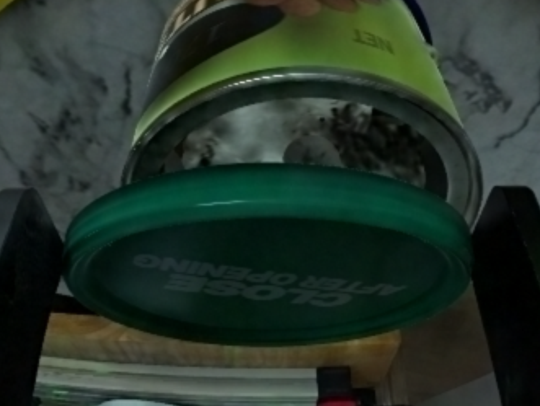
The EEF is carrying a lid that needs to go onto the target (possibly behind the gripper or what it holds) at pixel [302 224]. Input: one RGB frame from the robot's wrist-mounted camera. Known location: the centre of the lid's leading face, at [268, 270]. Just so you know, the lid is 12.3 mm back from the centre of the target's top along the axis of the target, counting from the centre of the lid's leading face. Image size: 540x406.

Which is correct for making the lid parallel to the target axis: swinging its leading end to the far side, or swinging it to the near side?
far side

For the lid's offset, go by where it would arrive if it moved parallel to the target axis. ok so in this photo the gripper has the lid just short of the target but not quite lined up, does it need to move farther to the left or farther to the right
farther to the right

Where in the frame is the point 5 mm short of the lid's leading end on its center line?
[268, 292]

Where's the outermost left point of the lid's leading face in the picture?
[79, 269]

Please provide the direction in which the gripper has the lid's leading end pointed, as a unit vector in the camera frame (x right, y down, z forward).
[0.00, -0.87, 0.49]

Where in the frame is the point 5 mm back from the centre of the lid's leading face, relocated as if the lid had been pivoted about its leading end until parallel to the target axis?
[268, 290]

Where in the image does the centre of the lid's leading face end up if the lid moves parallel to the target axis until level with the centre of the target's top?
[268, 225]

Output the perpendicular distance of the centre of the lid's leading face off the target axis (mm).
8
